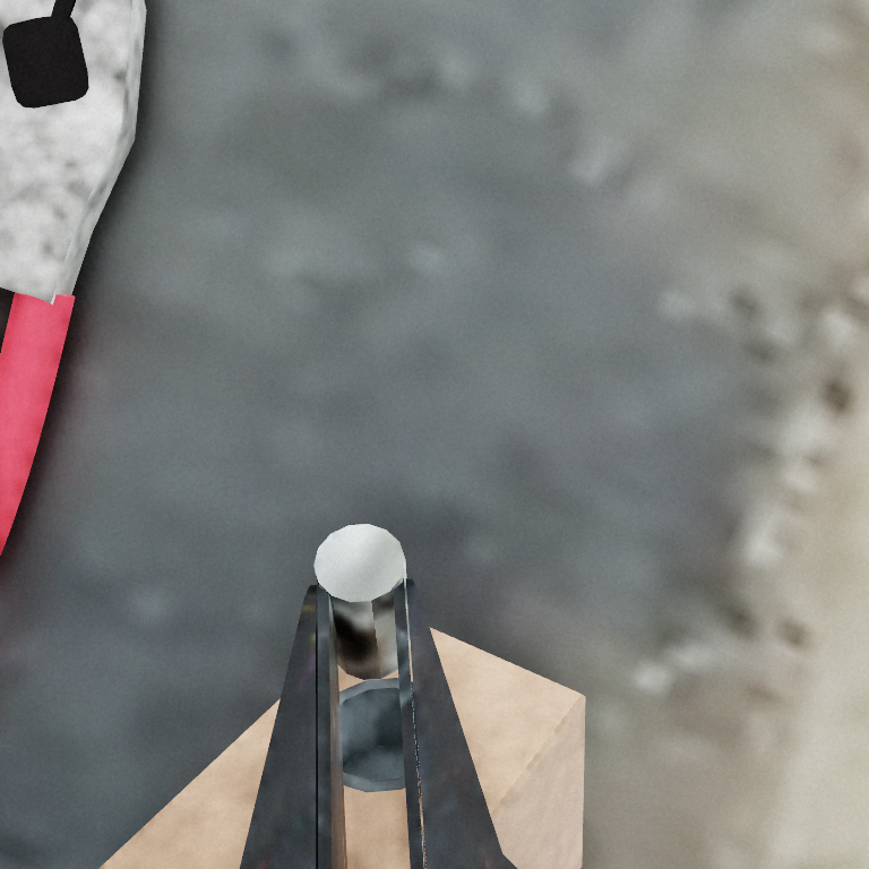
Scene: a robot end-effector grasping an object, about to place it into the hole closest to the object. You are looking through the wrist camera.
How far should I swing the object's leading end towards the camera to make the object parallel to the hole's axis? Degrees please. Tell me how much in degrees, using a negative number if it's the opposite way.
20
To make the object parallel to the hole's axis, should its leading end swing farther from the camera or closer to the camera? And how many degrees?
closer, 20°
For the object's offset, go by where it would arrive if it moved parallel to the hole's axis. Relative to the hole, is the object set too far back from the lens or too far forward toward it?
Too far forward toward the lens, 2.2 mm.
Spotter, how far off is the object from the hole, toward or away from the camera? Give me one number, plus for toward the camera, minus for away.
+2.2 mm
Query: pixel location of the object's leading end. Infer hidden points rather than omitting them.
(371, 643)
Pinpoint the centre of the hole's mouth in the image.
(382, 731)
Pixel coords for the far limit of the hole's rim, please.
(377, 688)
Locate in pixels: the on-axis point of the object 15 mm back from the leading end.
(361, 575)
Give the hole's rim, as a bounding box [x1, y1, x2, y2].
[323, 687, 441, 780]
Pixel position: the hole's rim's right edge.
(442, 722)
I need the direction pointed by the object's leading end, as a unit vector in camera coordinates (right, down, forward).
[0.02, 0.62, 0.79]
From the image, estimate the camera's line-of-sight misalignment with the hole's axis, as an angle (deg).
43°
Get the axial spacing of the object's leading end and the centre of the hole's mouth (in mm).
16.9 mm
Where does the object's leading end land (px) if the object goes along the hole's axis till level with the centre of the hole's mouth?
(384, 745)
